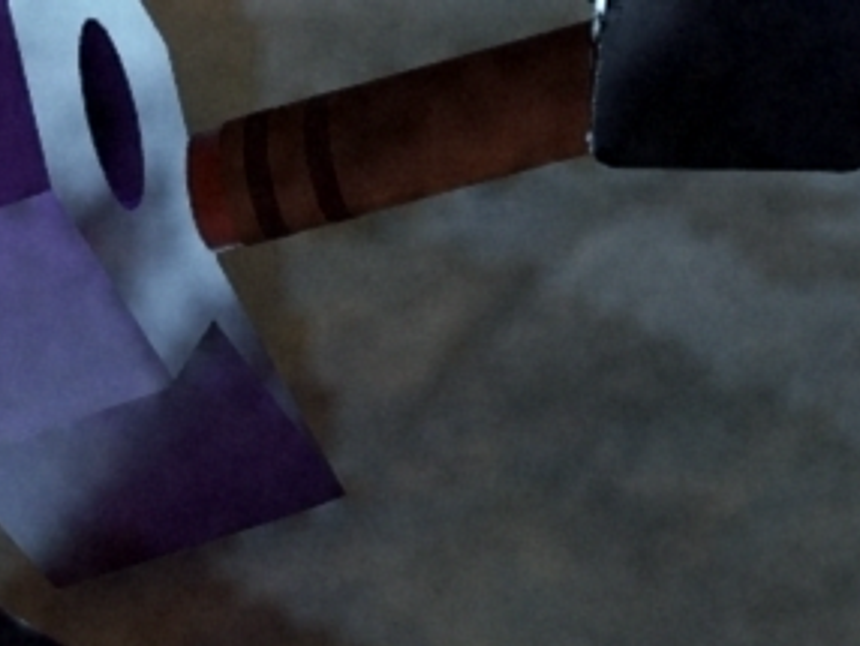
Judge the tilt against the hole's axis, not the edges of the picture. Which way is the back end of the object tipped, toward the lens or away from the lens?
Away from the lens
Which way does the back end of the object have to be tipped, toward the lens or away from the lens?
Toward the lens
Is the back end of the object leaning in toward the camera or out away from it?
away
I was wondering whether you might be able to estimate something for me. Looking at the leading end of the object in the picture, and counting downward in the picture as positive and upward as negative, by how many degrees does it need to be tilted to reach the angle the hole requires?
+3°
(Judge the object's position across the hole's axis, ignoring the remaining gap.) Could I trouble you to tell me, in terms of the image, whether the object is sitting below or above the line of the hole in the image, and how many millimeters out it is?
Below, 8 mm
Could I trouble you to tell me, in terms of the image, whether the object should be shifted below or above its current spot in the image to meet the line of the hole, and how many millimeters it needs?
Above, 8 mm
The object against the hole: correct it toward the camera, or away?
toward the camera
